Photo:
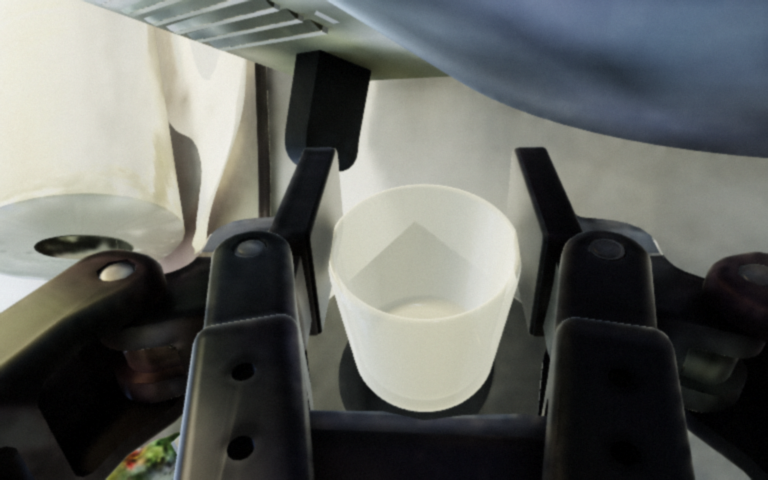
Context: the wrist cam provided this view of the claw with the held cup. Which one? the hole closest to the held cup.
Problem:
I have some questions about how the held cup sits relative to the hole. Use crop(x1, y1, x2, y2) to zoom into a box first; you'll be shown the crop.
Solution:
crop(280, 190, 570, 480)
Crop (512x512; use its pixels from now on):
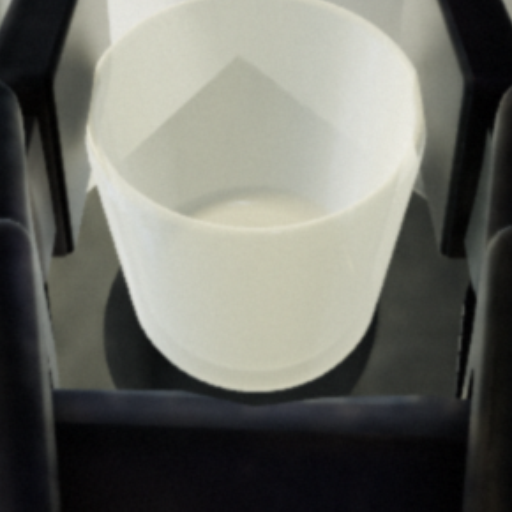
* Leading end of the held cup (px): (253, 289)
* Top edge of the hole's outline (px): (231, 187)
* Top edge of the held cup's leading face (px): (248, 197)
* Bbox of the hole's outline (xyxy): [103, 187, 377, 456]
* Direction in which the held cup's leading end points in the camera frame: [0.05, 0.71, 0.71]
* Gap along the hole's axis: 5.8 mm
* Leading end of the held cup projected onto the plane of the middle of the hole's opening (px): (262, 304)
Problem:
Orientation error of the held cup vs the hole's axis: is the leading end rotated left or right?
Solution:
Left
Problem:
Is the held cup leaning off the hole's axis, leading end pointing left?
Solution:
Yes
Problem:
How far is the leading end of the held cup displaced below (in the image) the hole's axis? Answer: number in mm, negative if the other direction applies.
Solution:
-0.5
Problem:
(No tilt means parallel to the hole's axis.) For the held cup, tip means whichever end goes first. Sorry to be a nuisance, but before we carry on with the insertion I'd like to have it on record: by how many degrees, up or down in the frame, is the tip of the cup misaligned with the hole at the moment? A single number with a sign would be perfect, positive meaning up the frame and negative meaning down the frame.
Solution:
-10°
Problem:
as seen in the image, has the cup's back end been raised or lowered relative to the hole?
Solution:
it's been raised.
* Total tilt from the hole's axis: 17 degrees
